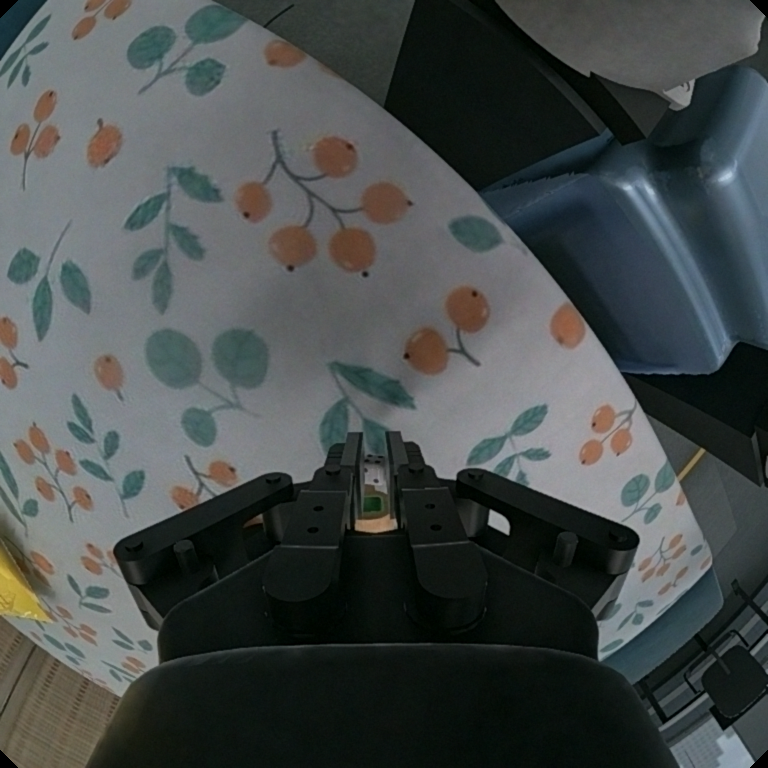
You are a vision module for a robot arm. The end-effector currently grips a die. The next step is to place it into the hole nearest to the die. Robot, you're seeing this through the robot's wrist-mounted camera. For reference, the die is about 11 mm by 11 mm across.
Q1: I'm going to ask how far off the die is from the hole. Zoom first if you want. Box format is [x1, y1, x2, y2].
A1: [320, 440, 420, 540]
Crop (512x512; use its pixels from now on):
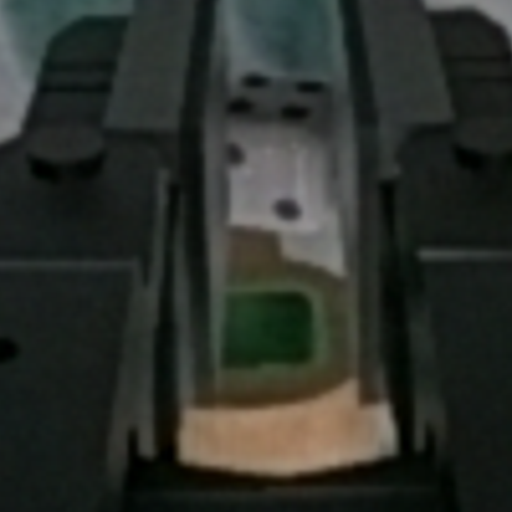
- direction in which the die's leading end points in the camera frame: [0.02, 0.96, 0.29]
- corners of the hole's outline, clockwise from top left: (187, 295), (309, 288), (320, 362), (192, 369)
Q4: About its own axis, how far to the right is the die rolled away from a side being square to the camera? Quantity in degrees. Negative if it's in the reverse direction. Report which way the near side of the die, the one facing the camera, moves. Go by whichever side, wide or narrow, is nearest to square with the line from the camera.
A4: -17
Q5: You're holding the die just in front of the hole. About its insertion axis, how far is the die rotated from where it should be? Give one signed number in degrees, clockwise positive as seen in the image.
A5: +20°
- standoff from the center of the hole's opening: 15.3 mm
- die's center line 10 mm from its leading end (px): (275, 105)
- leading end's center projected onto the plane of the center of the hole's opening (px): (282, 341)
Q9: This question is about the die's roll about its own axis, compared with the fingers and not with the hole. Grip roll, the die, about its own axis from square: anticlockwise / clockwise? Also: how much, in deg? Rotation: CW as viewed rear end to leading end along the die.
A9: 16° clockwise
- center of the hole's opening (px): (252, 328)
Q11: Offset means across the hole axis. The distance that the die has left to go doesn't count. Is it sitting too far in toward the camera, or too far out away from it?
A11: Too far in toward the camera
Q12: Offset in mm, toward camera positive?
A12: 2.2 mm
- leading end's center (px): (278, 204)
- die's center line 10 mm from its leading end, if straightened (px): (276, 107)
